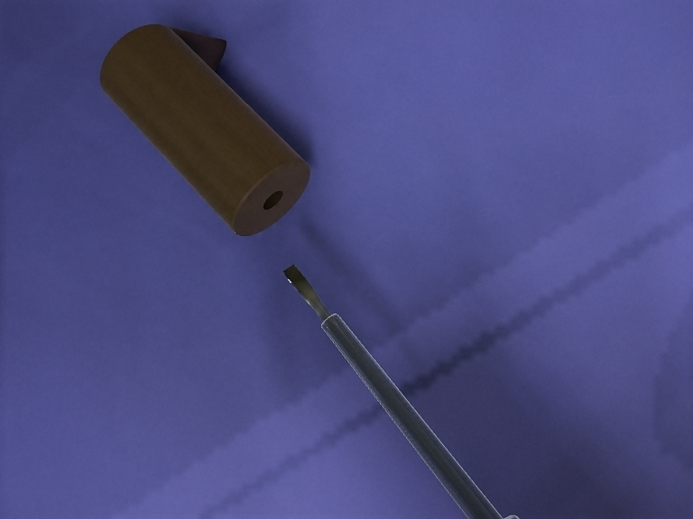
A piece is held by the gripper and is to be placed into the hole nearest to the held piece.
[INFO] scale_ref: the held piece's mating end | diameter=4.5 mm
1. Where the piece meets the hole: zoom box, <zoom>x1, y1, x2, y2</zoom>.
<zoom>120, 130, 420, 430</zoom>
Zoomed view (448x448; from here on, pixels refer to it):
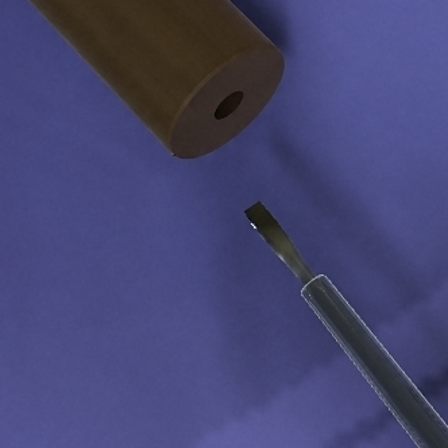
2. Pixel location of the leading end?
[251, 206]
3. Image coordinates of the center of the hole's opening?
[229, 105]
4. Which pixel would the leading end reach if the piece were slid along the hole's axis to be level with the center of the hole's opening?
[183, 134]
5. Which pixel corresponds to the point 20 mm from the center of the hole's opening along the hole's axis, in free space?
[317, 195]
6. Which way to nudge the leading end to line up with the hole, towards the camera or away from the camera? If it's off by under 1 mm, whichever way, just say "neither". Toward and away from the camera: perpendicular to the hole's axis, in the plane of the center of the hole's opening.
Away
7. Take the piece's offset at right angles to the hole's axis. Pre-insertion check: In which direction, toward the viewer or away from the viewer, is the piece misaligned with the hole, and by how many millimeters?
Toward the viewer, 3.5 mm
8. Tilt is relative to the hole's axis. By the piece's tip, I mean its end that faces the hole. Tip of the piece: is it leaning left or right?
Right.
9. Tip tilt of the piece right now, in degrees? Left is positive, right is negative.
-5°
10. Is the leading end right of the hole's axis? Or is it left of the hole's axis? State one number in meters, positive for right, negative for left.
-0.0079
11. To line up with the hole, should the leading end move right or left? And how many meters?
Right, 0.0079 m
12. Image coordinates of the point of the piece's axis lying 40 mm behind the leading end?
[428, 431]
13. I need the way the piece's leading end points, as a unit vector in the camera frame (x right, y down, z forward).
[-0.61, -0.74, 0.27]
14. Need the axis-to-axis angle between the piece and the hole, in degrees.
5°
